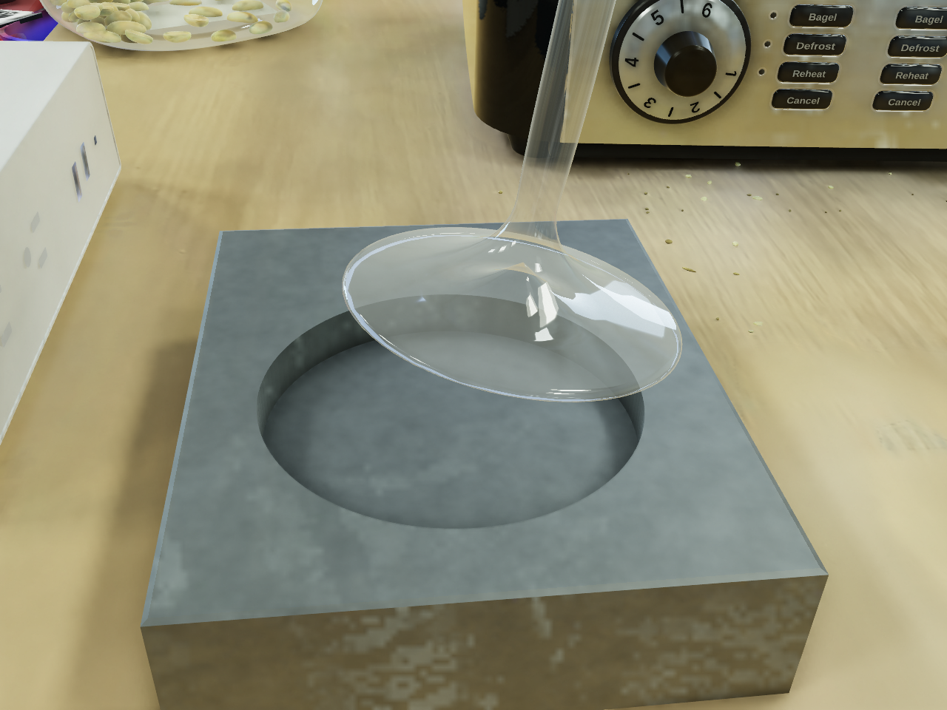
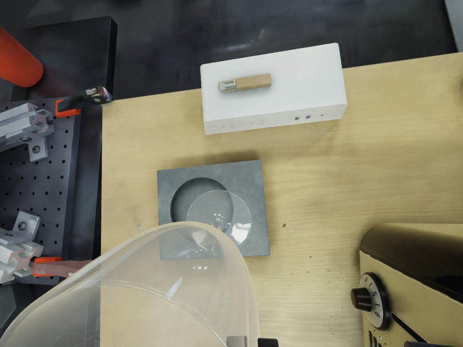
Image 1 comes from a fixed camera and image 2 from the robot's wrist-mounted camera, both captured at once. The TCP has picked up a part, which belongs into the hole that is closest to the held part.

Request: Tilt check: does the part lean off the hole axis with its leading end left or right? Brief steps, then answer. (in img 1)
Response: Leading end at (512,307)
50 mm back along its center line: (561,98)
If it were straight, that would be at (525,99)
The difference has a component of 36.7 px right
At about 4.84 px/mm, that's 36.7 / 4.84 = 7.6 mm
Its tail end leans asin(7.6 / 50) = 9° that way, so its leading end points left
Final answer: left

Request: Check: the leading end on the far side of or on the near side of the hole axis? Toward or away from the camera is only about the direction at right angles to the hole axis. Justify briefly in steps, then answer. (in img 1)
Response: Img 1: leading end at (512,307), hole at (451,392)
Img 2: leading end at (218,222), hole at (201,209)
Let g be the gap along the axis, d the offset away from img 1's camera, and s the offset to the right in img 1
s ≈ 12.9 mm
In img 1 it looks 20.2 mm out along the axis: 0.8 g + 0.59 d - 0.02 s = 20.2
In img 2 it looks -19.1 mm out along the axis: 0.28 g - 0.93 d + 0.23 s = -19.1
Solving: g = 6.6 mm, d = 25.7 mm
Final answer: far side

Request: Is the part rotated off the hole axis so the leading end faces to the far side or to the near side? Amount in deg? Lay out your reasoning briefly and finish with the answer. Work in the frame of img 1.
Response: If it were straight, the part would be seen about 59° from end-on
It's seen about 63° from end-on
Its tail end leans 63 - 59 = 4° to the far side, so its leading end points to the near side
Final answer: 4 degrees to the near side
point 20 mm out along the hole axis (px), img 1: (453,313)
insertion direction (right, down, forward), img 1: [-0.03, 0.83, 0.56]
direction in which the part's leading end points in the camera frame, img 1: [-0.18, 0.85, 0.50]
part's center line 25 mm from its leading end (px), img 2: (215,228)
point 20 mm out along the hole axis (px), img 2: (196,210)
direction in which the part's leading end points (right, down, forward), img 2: [0.08, -0.04, 1.00]
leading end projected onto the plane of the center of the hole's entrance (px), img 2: (219,221)
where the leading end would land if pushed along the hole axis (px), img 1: (511,330)

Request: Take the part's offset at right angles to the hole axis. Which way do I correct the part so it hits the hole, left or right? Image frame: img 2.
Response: left

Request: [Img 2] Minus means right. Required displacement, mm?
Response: 24.6 mm
